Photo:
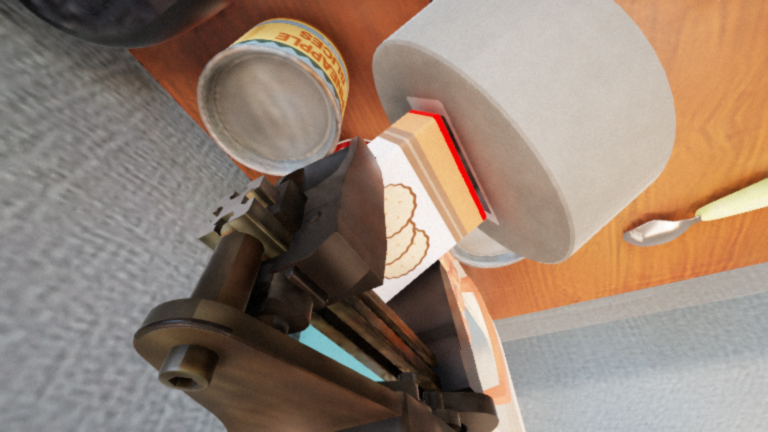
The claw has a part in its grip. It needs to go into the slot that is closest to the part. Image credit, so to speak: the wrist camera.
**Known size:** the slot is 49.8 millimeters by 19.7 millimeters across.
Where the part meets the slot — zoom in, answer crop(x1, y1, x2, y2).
crop(340, 40, 540, 240)
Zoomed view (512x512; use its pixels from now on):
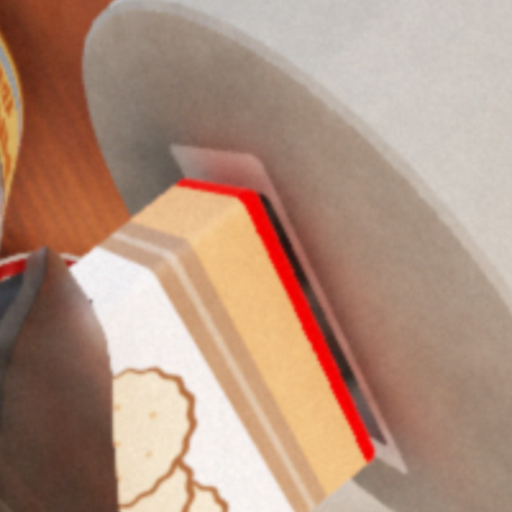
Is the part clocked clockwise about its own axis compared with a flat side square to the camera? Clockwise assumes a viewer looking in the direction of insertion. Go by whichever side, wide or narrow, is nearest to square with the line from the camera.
Yes
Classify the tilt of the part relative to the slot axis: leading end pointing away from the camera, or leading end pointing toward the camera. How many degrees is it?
Away, 1°
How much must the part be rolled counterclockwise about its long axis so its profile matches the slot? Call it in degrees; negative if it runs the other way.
-1
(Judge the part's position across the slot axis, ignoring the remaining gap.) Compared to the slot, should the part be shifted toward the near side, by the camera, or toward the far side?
Toward the far side, 6 mm.
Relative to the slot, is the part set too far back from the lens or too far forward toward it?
Too far forward toward the lens, 6 mm.
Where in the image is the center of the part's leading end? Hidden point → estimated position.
x=288, y=321
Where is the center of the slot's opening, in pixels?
x=296, y=320
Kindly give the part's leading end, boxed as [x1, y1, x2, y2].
[182, 167, 384, 460]
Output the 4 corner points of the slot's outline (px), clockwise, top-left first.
x=190, y=173, x=268, y=196, x=391, y=452, x=315, y=405
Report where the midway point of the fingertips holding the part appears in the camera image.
x=103, y=483
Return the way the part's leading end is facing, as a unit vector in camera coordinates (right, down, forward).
[0.77, -0.63, 0.07]
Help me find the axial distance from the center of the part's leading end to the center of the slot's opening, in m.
0.003 m
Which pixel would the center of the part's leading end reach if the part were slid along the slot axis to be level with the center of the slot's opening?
x=303, y=308
